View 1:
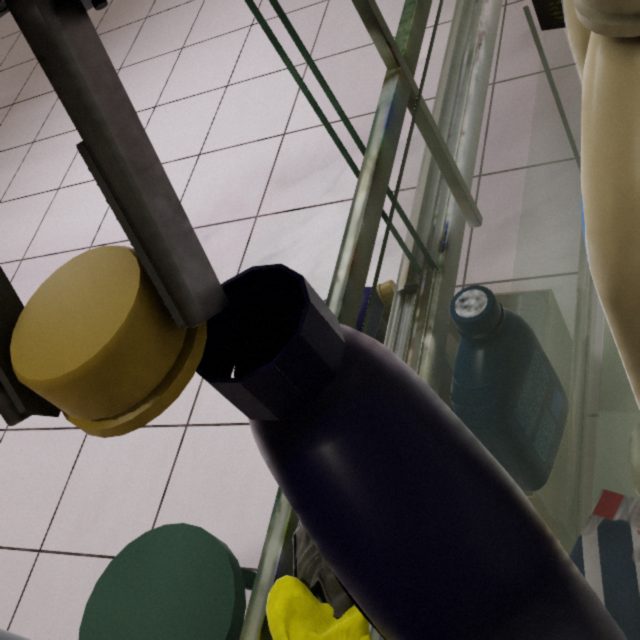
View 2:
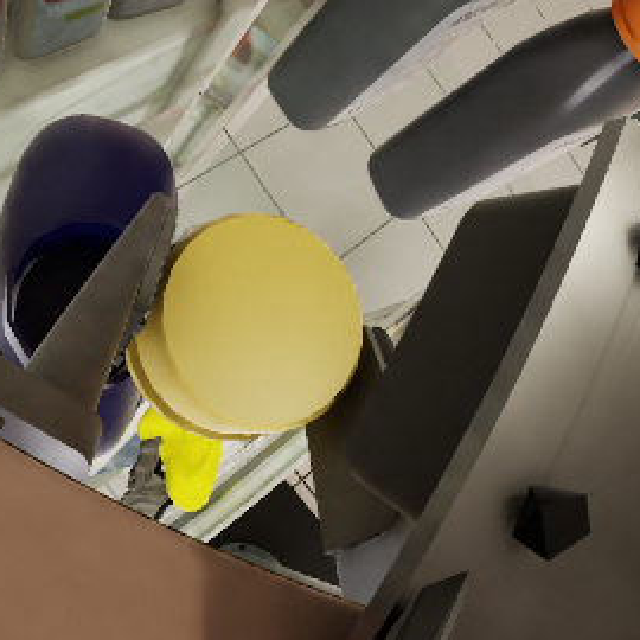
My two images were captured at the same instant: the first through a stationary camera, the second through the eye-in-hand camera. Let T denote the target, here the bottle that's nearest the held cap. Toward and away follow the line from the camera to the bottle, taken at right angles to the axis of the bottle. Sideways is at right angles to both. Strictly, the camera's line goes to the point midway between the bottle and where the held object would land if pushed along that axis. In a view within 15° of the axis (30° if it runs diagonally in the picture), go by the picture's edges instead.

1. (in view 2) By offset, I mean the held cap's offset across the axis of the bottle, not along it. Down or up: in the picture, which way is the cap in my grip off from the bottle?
down

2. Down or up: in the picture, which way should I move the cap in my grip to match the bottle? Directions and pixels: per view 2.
up

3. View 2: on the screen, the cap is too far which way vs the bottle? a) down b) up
a

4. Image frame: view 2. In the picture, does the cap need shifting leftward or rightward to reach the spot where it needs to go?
It needs shifting leftward.

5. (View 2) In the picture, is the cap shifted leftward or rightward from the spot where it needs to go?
It's shifted rightward.

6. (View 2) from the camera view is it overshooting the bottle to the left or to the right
to the right
